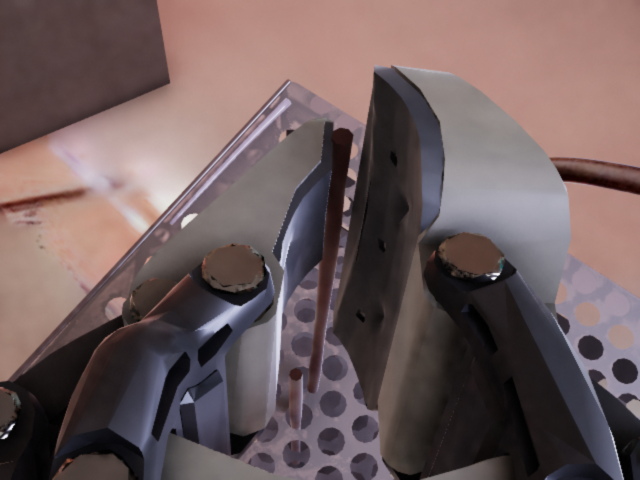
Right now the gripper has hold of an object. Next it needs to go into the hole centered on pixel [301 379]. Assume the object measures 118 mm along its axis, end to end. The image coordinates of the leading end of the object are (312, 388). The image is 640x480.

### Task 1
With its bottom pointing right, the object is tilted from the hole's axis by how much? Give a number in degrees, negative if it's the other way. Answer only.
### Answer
-1
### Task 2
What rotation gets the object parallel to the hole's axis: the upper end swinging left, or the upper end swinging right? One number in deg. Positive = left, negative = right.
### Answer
1
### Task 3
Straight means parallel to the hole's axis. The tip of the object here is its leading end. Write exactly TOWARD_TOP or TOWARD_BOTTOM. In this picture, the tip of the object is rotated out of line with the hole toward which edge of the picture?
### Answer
TOWARD_BOTTOM
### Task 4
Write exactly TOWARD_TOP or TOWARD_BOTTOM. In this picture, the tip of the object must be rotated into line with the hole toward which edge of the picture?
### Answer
TOWARD_TOP
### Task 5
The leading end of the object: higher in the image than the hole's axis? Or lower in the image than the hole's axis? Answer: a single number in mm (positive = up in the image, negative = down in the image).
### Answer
-3
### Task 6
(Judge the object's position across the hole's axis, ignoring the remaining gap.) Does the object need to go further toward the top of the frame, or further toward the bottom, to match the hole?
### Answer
Further toward the top
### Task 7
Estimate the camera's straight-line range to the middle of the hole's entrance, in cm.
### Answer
23.3 cm
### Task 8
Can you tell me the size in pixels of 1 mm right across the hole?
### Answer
3.3
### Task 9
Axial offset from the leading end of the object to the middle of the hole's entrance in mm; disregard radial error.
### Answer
Unclear from nearly end-on: about 0 to 14 mm. A look from the side would settle it.
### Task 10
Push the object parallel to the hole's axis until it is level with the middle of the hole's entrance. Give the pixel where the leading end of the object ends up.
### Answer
(312, 390)
